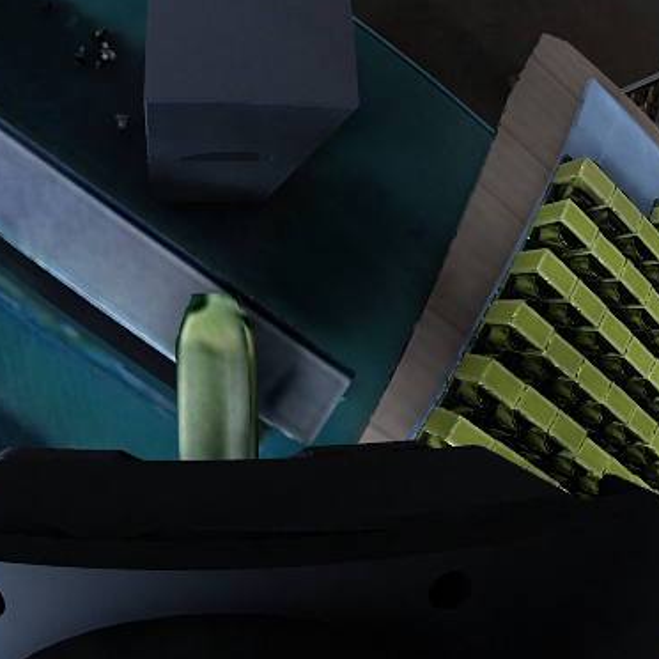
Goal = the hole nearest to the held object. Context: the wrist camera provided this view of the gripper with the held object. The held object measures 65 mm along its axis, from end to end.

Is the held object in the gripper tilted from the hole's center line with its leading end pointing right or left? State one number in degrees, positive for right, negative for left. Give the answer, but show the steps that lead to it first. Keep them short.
Leading end at (215, 292)
30 mm back along its center line: (217, 414)
If it were straight, that would be at (219, 417)
The difference has a component of 2.0 px left
At about 4.12 px/mm, that's 2.0 / 4.12 = 0.5 mm
Its rear end leans asin(0.5 / 30) = 1° that way, so its leading end points right
Answer: 1
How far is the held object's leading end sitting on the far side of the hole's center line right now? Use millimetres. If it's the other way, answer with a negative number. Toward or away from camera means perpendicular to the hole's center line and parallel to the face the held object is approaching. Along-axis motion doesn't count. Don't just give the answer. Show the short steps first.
Leading end at (215, 292), hole at (228, 156)
Gap along the axis ≈ 34.3 mm
Pushed straight in, it lands at (213, 151)
Its miss has a component of 5.4 px toward the camera
Scale that way ≈ 1.04 px/mm
Offset = 5.4 / 1.04 = 5.2 mm
Answer: -5.2
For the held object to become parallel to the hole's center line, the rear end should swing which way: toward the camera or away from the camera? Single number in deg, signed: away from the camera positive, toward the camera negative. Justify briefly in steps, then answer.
If it were straight, the held object would be seen about 89° from end-on
It's seen about 94° from end-on
Its rear end leans 94 - 89 = 5° away from the camera, so its leading end points toward the camera
Answer: -5
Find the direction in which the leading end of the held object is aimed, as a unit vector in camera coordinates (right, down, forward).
[0.00, -1.00, -0.08]
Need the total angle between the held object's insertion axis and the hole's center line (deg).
6
